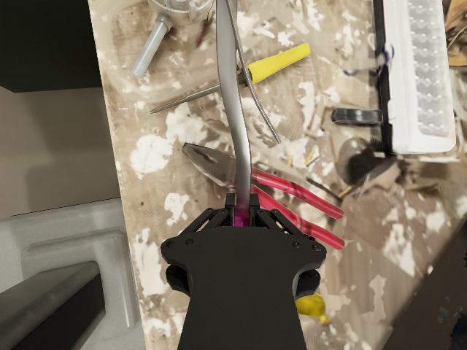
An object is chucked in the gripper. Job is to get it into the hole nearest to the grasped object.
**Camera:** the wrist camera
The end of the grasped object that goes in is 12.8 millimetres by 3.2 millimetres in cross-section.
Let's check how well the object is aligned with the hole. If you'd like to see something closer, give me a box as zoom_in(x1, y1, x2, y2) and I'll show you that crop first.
zoom_in(190, 140, 290, 240)
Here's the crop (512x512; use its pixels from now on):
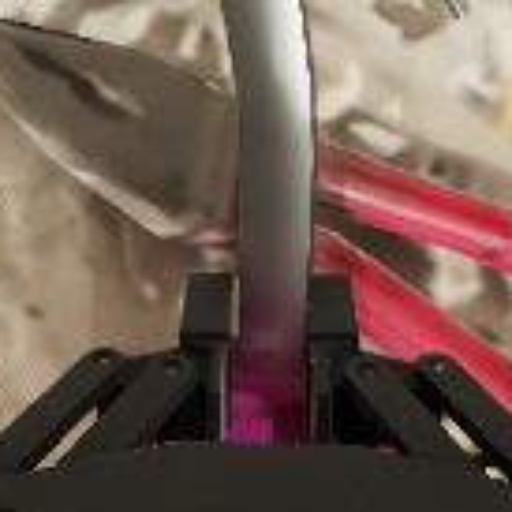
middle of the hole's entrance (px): [271, 411]
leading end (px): [270, 371]
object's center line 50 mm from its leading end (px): [253, 100]
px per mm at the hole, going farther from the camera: 3.3
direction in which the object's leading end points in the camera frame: [0.07, 0.89, 0.44]
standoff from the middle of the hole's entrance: 5 mm
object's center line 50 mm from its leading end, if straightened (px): [273, 87]
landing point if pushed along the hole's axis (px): [270, 398]

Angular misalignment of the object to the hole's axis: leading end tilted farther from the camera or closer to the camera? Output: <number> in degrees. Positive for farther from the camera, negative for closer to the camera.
7

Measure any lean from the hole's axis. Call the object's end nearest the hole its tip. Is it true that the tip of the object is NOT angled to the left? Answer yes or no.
yes

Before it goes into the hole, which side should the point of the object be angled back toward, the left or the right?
It should be angled back toward the left.

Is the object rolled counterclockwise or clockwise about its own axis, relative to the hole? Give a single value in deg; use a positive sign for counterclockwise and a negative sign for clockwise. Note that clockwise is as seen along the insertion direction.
-14

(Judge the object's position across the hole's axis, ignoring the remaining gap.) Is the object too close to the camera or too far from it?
Too far

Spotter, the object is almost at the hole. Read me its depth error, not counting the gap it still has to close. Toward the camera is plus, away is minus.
-4 mm
